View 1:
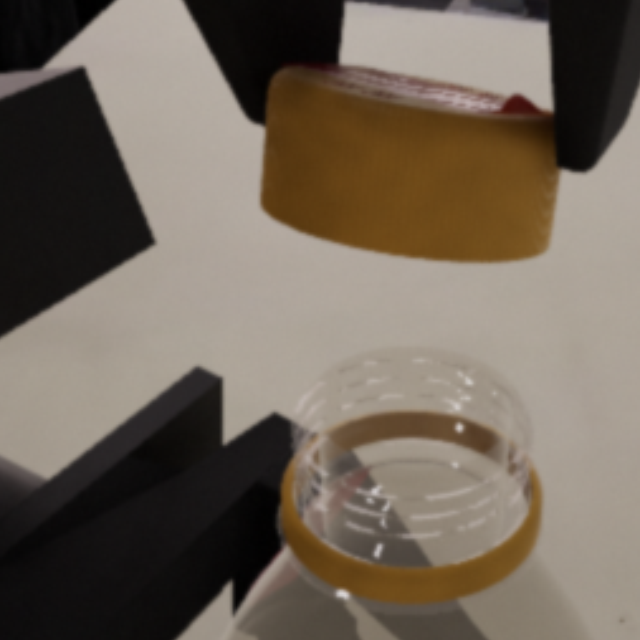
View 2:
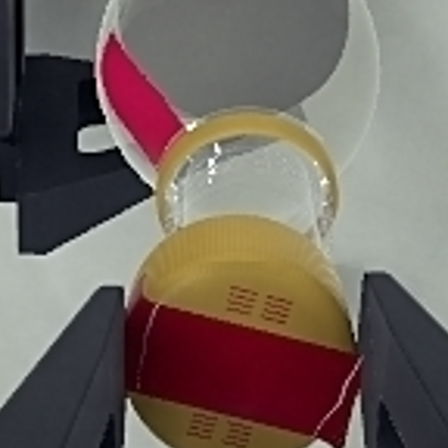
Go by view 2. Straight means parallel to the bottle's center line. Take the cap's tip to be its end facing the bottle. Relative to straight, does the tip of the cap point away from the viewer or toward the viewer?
away
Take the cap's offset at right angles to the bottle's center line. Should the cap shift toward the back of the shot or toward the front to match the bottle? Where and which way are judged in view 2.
Toward the back
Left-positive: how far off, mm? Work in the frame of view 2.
2.6 mm
